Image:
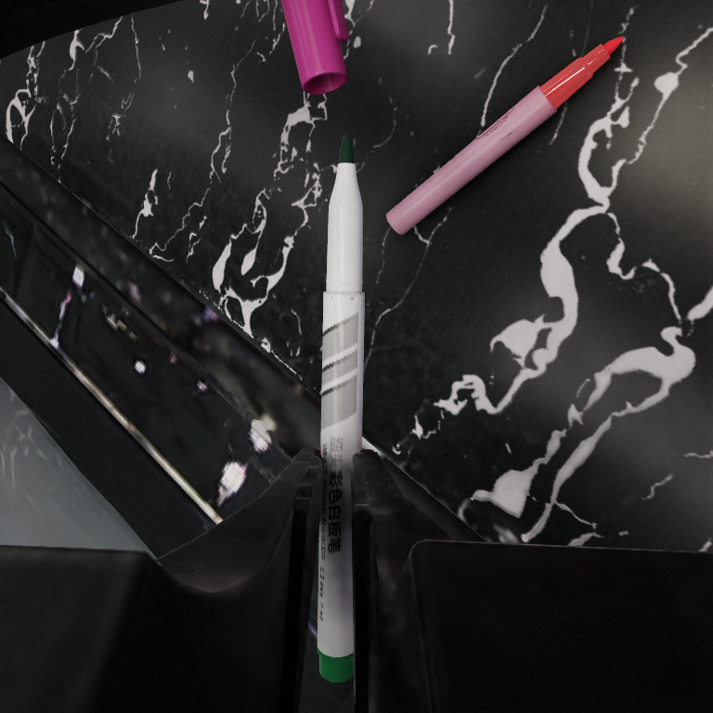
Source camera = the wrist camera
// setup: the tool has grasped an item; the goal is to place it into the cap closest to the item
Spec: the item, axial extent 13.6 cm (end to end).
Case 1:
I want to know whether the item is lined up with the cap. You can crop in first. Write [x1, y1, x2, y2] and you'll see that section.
[210, 30, 460, 280]
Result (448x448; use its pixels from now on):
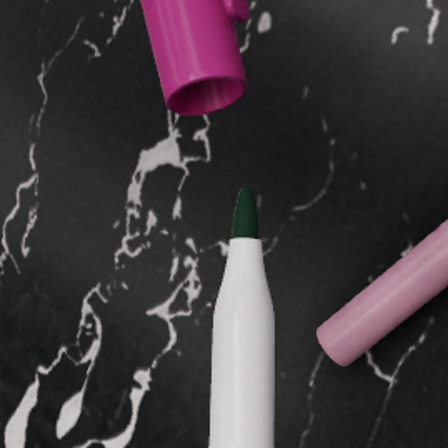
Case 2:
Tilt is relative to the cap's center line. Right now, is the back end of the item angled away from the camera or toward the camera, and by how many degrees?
Away from the camera, 7 degrees
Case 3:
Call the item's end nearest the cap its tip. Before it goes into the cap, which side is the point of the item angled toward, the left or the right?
It's angled toward the right.
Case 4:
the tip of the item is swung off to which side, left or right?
right
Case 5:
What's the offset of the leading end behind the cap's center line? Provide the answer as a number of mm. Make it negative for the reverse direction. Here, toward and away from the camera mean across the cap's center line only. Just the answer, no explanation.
-2.4
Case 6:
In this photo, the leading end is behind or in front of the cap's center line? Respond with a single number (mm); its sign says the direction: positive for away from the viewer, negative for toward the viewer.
-2.4
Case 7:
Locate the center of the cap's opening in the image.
[206, 96]
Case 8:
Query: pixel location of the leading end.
[246, 184]
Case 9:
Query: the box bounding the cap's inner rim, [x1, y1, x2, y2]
[171, 78, 241, 113]
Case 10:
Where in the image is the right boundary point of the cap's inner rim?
[241, 87]
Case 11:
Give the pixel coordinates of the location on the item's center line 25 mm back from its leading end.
[242, 383]
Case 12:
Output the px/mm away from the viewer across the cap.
3.4
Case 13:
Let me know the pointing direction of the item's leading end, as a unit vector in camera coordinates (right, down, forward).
[0.02, -0.99, -0.16]
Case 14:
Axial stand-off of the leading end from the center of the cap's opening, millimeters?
13.1 mm
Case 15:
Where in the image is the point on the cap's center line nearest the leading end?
[229, 195]
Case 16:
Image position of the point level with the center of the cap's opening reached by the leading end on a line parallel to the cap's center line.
[223, 83]
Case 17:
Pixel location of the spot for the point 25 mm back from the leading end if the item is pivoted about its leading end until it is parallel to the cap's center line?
[290, 376]
